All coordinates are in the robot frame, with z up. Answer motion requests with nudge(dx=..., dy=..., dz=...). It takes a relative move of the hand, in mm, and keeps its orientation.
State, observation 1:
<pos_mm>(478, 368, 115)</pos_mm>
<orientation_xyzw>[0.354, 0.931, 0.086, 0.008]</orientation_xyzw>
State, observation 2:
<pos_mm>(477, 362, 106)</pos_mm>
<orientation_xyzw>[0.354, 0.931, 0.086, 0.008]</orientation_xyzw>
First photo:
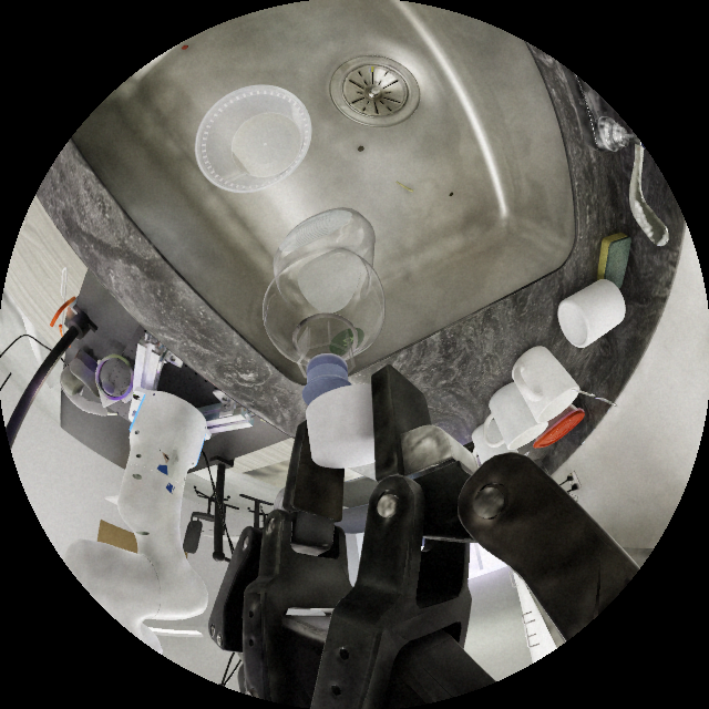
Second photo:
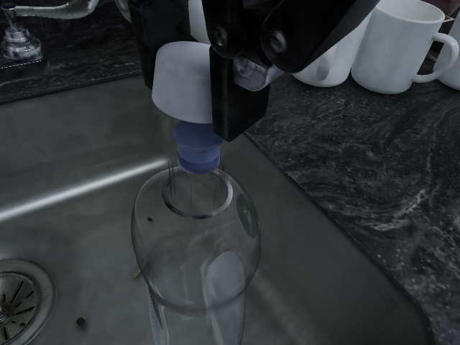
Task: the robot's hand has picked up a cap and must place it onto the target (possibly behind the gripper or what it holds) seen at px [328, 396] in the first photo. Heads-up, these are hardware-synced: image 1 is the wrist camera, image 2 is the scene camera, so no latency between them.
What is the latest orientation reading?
[0.354, 0.931, 0.086, 0.008]
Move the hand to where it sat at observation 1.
nudge(dx=1, dy=6, dz=9)
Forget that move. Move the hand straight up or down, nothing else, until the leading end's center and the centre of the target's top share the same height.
nudge(dx=0, dy=0, dz=-9)
